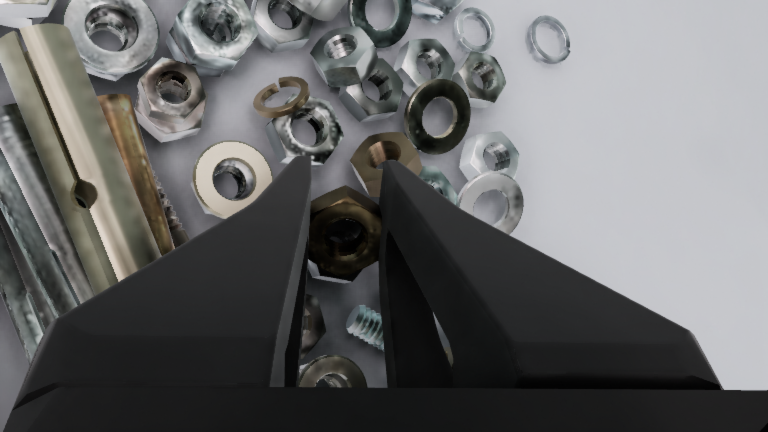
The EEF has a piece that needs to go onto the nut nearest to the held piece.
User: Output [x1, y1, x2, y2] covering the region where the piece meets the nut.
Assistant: [260, 130, 440, 310]
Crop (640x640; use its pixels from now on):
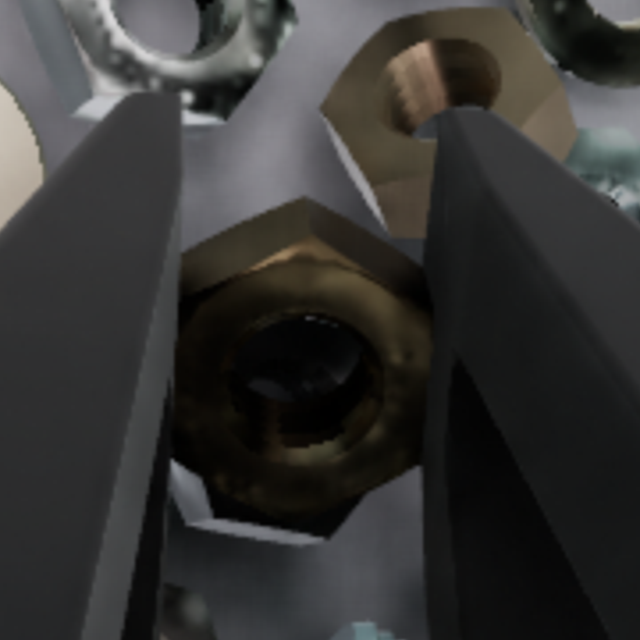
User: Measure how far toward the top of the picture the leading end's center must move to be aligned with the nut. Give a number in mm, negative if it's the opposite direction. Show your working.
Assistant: Leading end at [293, 333], nut at [291, 422]
Gap along the axis ≈ 6.0 mm
Pushed straight on, it lands at [255, 349]
Its miss has a component of 80.9 px toward the top of the picture
Scale that way ≈ 17.23 px/mm
Offset = 80.9 / 17.23 = 4.7 mm
Answer: -4.7
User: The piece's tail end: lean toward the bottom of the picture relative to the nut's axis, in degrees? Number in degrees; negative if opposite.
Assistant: 25
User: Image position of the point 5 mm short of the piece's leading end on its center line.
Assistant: [298, 371]
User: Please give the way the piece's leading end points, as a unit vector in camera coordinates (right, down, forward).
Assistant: [-0.11, -0.39, 0.91]
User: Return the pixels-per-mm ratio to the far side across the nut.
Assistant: 16.0
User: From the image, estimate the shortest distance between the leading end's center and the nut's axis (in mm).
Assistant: 4.7
